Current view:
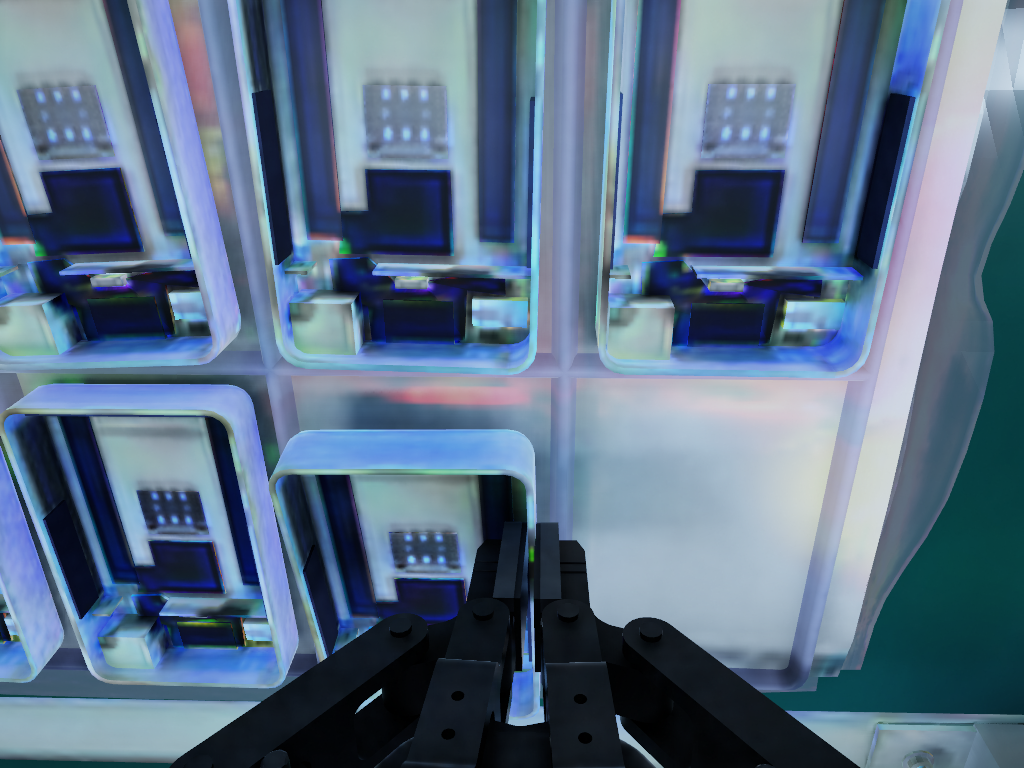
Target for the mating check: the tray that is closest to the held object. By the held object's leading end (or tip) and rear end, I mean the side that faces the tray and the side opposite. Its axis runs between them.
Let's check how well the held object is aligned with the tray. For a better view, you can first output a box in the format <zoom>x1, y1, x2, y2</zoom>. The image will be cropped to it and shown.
<zoom>230, 238, 760, 768</zoom>
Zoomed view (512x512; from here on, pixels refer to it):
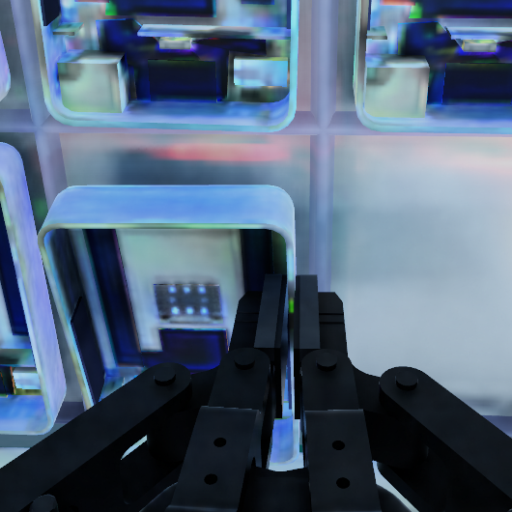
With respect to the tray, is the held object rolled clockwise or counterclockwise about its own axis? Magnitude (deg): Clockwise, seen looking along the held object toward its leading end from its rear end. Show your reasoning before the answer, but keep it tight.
Across its leading end, its midline runs from [90, 312] to [295, 314]
Matched to the tray, that would run from [90, 311] to [295, 315]
So it's rolled about 1° counterclockwise
Answer: 1° counterclockwise
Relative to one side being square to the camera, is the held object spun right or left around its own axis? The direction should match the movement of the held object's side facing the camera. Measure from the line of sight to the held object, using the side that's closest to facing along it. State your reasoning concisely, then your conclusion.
Across its leading end, its midline runs from [90, 312] to [295, 314]
Square to the camera, that would run from [88, 296] to [292, 330]
So it's rolled about 13° left
Answer: left
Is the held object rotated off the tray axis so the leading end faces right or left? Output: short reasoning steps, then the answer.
Leading end at [191, 313]
10 mm back along its center line: [187, 338]
If it were straight, that would be at [186, 334]
The difference has a component of 1.1 px right
At about 3.24 px/mm, that's 1.1 / 3.24 = 0.3 mm
Its rear end leans asin(0.3 / 10) = 2° that way, so its leading end points left
Answer: left
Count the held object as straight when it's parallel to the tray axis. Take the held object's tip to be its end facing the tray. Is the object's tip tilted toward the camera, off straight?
Yes.
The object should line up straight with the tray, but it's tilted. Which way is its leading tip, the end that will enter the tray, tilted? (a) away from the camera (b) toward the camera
b
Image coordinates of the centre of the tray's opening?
[192, 295]
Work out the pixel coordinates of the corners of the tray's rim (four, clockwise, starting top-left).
[43, 132], [318, 134], [313, 427], [93, 420]
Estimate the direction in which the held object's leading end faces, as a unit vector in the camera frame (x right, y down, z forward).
[0.05, -0.56, 0.83]
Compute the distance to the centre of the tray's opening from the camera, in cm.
24.2 cm
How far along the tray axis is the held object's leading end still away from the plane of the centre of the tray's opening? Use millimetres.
8.6 mm
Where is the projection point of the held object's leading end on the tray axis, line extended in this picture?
[188, 312]
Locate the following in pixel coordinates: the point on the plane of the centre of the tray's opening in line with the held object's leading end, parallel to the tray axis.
[195, 296]
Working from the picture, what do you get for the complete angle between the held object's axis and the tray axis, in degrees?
8
